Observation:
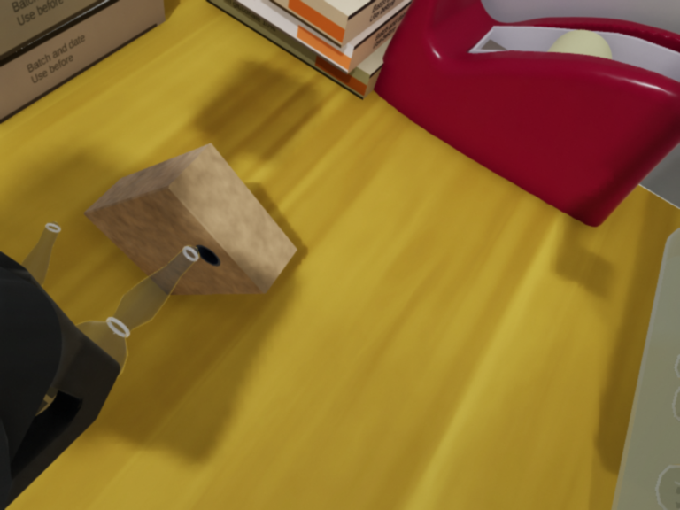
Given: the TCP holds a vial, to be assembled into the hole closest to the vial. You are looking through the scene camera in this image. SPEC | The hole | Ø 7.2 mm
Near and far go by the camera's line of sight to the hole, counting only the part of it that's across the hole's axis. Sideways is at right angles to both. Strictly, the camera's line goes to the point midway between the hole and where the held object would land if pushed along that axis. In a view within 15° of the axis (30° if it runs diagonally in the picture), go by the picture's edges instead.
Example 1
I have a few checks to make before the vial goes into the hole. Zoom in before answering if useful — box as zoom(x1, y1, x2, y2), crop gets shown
zoom(100, 200, 270, 370)
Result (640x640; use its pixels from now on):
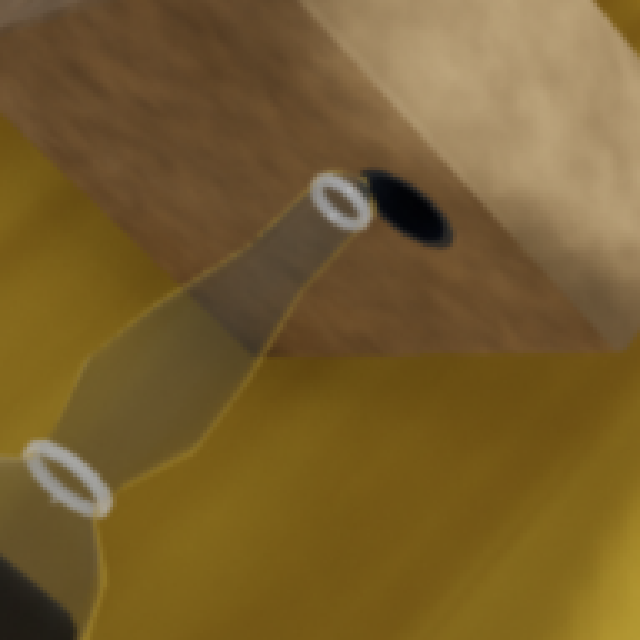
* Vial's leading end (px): [365, 178]
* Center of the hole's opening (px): [405, 209]
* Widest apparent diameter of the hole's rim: 93 px
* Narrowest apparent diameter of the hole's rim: 37 px
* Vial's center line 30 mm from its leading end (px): [89, 457]
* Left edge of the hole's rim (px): [368, 179]
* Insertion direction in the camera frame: [0.46, -0.71, 0.53]
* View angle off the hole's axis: 67°
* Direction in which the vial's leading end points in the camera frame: [0.44, -0.63, 0.64]
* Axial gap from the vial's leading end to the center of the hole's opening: 1 mm
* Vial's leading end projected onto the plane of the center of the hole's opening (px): [374, 167]
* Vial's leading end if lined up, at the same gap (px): [397, 219]
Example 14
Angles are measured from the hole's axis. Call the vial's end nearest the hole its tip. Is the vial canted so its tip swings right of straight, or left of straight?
Right
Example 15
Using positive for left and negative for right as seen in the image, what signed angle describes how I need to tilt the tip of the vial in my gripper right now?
3°
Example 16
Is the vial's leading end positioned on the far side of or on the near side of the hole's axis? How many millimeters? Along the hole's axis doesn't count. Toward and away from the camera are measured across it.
Near side, 2 mm
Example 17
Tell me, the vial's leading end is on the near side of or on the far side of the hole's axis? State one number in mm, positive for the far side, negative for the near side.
-2
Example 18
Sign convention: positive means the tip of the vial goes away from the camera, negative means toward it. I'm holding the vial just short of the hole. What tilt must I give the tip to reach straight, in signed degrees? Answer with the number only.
-8
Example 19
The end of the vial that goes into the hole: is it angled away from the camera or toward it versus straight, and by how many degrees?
Away from the camera, 8°
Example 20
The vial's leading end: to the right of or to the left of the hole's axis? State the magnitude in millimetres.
Left, 4 mm
